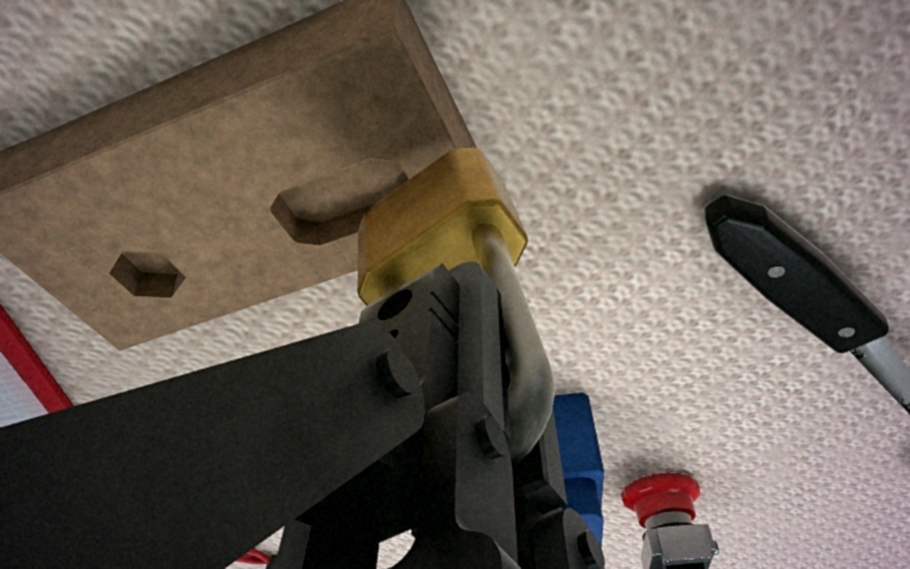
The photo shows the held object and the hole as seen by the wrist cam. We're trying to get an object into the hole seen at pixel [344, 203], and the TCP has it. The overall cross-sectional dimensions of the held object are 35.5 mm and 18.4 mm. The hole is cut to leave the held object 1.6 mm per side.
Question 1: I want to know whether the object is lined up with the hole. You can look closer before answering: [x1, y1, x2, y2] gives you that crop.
[130, 0, 650, 520]
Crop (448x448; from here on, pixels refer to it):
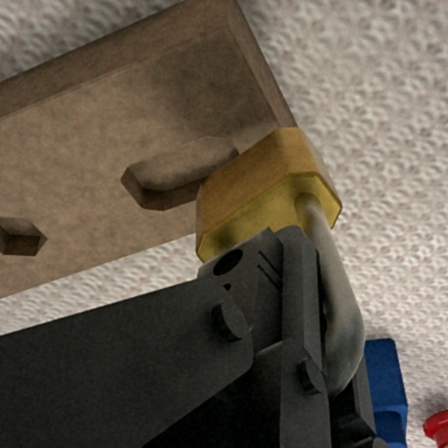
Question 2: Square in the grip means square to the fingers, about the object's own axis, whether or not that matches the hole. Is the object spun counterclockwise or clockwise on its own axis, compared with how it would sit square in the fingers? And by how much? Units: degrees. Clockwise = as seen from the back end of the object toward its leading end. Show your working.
Across its leading end, its midline runs from (207, 213) to (311, 141)
Square in the fingers, that would run from (207, 212) to (312, 142)
So it's rolled about 1° counterclockwise
So: 1° counterclockwise
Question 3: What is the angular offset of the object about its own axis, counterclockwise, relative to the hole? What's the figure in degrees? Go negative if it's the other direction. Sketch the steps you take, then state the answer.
Across its leading end, its midline runs from (207, 213) to (311, 141)
Matched to the hole, that would run from (201, 204) to (317, 151)
So it's rolled about 11° counterclockwise
So: 11
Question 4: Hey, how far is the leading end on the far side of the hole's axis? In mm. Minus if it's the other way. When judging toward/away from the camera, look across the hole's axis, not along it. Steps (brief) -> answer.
Leading end at (258, 178), hole at (184, 175)
Gap along the axis ≈ 19.8 mm
Pushed straight in, it lands at (256, 134)
Its miss has a component of 42.9 px towards the camera
Scale that way ≈ 2.57 px/mm
Offset = 42.9 / 2.57 = 16.7 mm
So: -16.7
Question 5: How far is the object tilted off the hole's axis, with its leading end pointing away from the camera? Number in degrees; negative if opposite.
18
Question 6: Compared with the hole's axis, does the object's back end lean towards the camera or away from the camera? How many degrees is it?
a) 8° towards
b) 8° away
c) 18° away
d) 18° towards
d
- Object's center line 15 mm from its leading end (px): (263, 201)
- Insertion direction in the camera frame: [-0.05, -0.73, 0.68]
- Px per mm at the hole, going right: 3.2
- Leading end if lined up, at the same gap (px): (181, 219)
